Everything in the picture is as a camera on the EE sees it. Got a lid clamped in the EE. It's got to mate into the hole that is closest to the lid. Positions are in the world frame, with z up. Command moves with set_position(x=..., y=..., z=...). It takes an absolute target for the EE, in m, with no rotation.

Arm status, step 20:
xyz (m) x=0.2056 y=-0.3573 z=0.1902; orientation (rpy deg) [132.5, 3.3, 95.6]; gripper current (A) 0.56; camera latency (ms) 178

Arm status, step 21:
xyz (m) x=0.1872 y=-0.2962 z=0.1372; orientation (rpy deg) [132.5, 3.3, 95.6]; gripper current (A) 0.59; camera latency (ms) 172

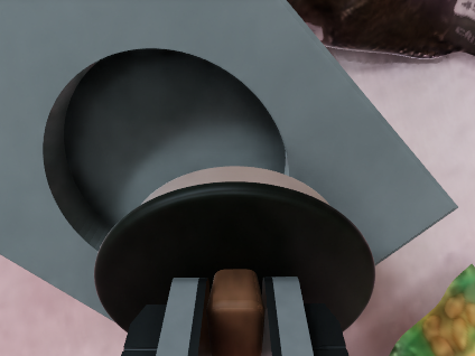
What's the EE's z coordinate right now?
0.1372
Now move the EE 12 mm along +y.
set_position(x=0.1872, y=-0.2842, z=0.1372)
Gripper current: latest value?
0.59 A
